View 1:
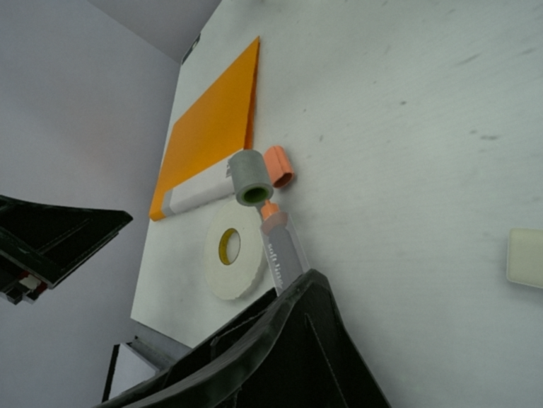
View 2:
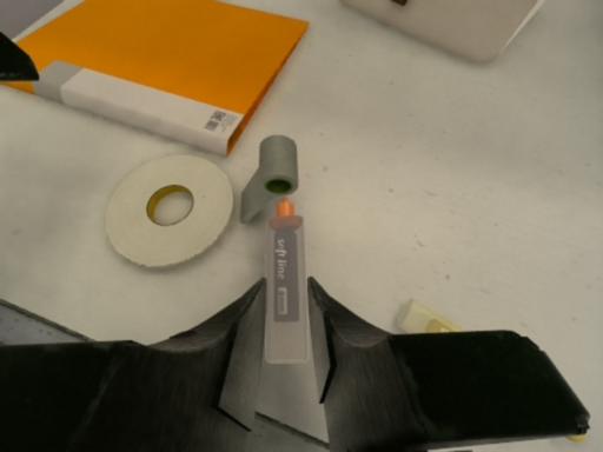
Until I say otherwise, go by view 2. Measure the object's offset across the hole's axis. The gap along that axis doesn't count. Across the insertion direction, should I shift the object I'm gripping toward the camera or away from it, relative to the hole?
I should shift it toward the camera.
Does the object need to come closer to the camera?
Yes.
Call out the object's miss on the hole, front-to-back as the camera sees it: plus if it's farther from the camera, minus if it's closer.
+6 mm
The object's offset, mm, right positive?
4 mm
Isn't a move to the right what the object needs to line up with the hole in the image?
No
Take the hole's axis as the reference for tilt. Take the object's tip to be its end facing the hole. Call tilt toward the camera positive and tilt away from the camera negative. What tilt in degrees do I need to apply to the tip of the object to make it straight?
-2.3°
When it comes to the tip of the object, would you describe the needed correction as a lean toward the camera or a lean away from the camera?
Away
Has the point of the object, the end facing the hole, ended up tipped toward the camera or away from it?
Toward the camera
